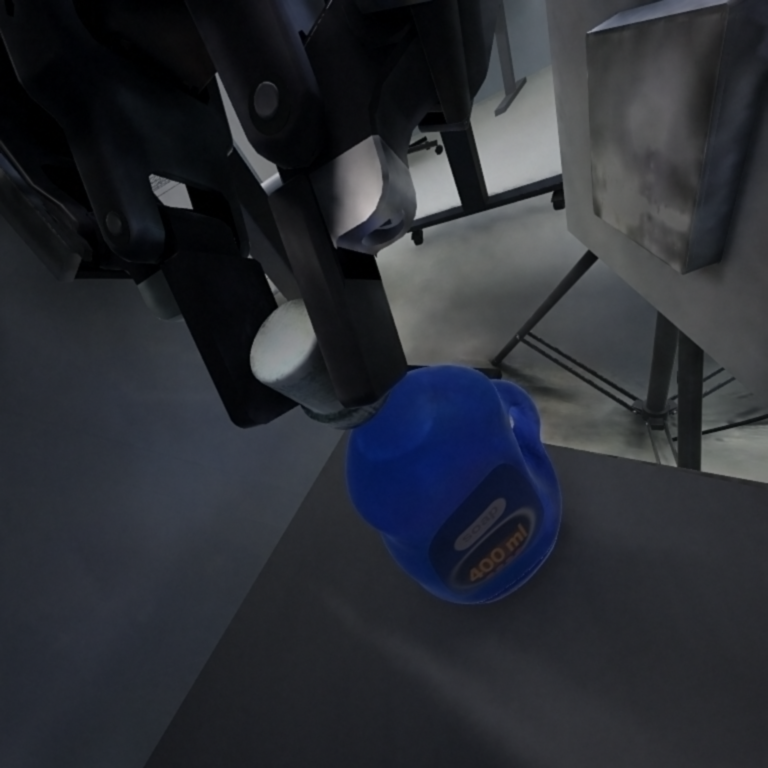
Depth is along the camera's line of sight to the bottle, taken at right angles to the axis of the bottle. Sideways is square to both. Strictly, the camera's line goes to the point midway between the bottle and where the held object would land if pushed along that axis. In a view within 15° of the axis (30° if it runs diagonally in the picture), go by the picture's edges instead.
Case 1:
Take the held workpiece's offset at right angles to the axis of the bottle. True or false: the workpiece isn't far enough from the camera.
False
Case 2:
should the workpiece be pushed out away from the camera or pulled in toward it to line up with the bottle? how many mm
pulled in toward the camera, 5.4 mm
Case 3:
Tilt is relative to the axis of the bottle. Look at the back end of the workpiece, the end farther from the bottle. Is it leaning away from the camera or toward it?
Toward it
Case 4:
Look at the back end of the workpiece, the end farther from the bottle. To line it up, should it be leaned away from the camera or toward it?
Away
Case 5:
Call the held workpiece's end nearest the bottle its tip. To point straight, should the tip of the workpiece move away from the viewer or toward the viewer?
toward
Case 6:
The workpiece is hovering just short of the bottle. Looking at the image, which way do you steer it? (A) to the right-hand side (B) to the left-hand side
A
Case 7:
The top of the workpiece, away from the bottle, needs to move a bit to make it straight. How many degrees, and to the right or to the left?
11° to the right
